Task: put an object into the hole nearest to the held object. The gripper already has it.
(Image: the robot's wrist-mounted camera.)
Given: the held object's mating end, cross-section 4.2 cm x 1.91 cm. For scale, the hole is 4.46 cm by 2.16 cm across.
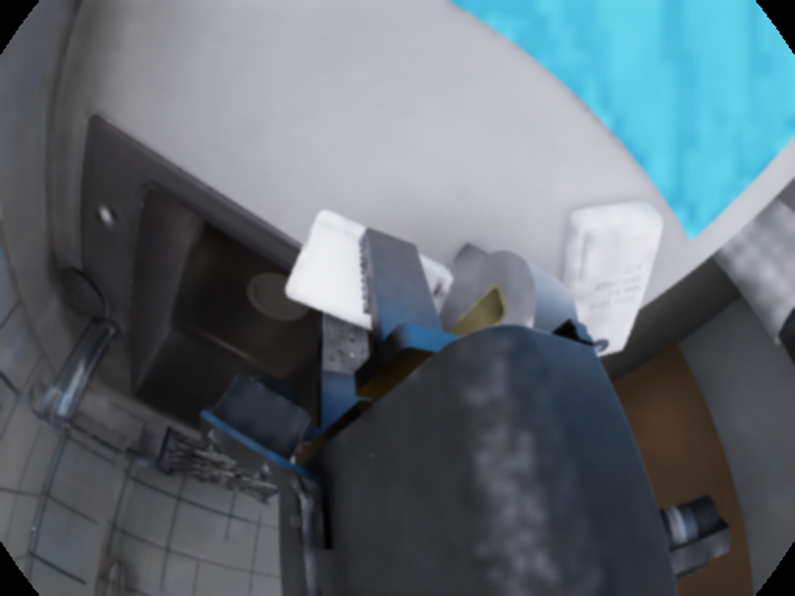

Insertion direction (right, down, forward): [0.88, 0.36, 0.32]
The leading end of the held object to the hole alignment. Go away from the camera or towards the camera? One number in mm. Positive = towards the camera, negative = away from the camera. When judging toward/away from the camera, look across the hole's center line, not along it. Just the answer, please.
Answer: 2.3
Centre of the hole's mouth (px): (473, 324)
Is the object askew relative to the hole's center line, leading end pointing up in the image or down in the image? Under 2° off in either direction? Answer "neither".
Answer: neither
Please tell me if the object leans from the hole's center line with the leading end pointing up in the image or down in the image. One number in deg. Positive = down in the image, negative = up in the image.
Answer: 1.1
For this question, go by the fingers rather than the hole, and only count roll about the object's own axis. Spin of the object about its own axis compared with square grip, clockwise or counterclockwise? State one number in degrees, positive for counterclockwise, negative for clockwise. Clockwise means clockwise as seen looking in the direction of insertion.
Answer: 25.3
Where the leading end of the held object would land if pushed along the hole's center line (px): (471, 323)
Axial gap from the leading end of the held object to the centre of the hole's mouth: 25.7 mm
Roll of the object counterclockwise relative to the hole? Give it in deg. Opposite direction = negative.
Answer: 25.5
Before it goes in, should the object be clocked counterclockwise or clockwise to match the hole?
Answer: clockwise
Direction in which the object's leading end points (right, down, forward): [0.87, 0.38, 0.32]
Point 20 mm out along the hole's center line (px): (442, 311)
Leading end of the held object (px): (431, 306)
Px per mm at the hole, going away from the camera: 1.0
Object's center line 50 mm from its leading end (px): (340, 266)
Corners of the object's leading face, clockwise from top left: (445, 267), (457, 278), (416, 347), (409, 331)
